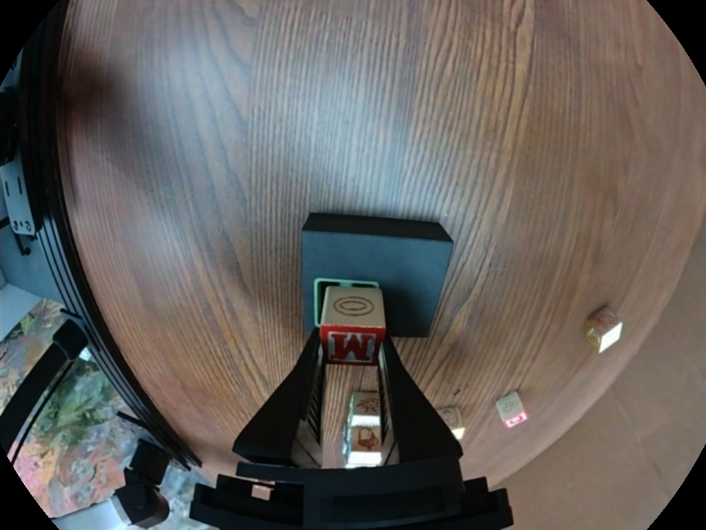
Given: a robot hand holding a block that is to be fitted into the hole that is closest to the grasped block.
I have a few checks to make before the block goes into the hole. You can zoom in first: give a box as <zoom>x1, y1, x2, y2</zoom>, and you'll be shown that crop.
<zoom>290, 250, 430, 390</zoom>
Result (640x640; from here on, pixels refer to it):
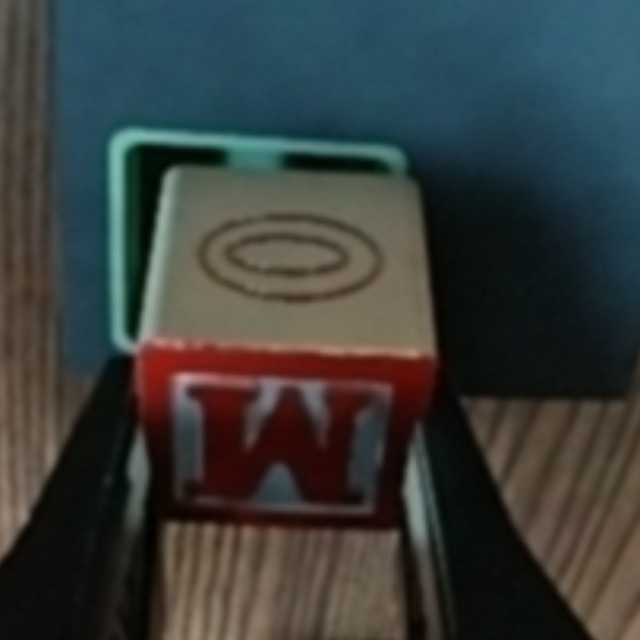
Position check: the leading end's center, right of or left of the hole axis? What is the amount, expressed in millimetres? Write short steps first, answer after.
Leading end at (287, 263), hole at (251, 256)
Gap along the axis ≈ 1.2 mm
Pushed straight in, it lands at (287, 257)
Its miss has a component of 36.4 px right
Scale that way ≈ 7.99 px/mm
Offset = 36.4 / 7.99 = 4.6 mm
Answer: right, 4.6 mm
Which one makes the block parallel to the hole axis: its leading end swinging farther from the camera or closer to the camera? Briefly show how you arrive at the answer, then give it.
If it were straight, the block would be seen about 38° from end-on
It's seen about 42° from end-on
Its back end leans 42 - 38 = 4° farther from the camera, so its leading end points closer to the camera
Answer: farther
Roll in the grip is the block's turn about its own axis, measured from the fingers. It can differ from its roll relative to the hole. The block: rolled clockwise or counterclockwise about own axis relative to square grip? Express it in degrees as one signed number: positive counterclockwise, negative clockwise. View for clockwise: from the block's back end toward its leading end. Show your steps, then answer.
Across its leading end, its midline runs from (167, 256) to (408, 268)
Square in the fingers, that would run from (167, 263) to (408, 261)
So it's rolled about 4° clockwise
Answer: -4
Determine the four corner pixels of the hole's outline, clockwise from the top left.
(122, 140), (394, 158), (365, 358), (123, 343)
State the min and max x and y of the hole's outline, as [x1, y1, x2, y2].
[122, 140, 394, 358]
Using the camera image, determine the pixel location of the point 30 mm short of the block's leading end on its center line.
(281, 448)
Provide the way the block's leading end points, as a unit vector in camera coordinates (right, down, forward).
[0.02, -0.54, 0.84]
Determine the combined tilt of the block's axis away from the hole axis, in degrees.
4 degrees
